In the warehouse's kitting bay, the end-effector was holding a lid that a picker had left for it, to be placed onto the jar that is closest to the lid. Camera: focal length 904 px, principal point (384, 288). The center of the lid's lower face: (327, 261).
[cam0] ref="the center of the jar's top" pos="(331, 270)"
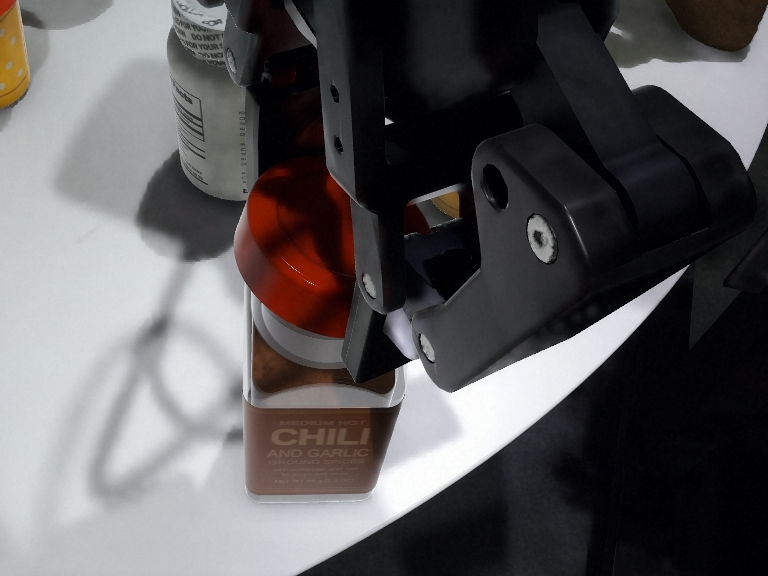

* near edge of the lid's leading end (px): (321, 336)
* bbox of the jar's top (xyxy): [251, 207, 410, 339]
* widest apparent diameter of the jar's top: 160 px
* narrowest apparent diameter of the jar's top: 131 px
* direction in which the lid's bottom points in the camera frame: [-0.35, 0.61, 0.71]
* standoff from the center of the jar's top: 6.1 mm
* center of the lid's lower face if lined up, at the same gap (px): (333, 256)
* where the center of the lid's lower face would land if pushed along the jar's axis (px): (325, 276)
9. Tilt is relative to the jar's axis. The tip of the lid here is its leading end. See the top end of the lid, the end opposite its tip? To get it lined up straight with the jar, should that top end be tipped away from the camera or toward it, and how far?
Toward the camera, 9 degrees.
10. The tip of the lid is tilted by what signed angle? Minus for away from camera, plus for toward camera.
+9°
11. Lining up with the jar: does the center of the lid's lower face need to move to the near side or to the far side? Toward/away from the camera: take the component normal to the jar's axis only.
far side
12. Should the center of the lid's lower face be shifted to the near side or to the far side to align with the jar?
far side
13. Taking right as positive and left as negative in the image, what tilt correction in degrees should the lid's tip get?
13°
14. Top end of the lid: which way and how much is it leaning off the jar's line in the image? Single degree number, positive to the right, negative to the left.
13°
